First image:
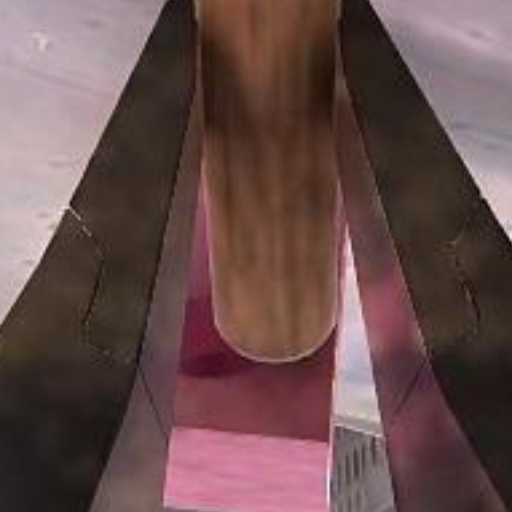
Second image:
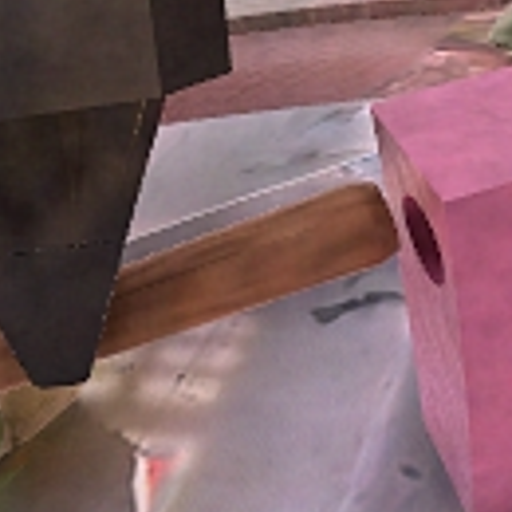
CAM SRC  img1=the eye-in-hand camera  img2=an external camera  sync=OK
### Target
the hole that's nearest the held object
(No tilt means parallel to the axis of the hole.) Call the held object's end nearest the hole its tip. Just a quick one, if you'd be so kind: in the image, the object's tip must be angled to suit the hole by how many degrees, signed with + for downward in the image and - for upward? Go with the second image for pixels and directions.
+2°
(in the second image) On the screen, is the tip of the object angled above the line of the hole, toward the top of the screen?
Yes
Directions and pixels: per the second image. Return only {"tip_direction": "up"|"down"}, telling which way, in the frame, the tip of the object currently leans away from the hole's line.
{"tip_direction": "up"}
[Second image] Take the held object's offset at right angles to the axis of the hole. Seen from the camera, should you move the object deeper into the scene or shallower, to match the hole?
Shallower
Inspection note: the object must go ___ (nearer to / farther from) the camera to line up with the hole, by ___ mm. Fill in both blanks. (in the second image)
Nearer to, 10.0 mm
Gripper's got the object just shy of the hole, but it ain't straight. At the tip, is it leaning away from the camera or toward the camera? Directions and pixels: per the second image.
Toward
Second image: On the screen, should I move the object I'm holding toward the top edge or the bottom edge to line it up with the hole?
bottom
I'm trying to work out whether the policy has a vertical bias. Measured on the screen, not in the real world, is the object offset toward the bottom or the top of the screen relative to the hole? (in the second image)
Top
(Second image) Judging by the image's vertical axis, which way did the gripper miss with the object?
Up
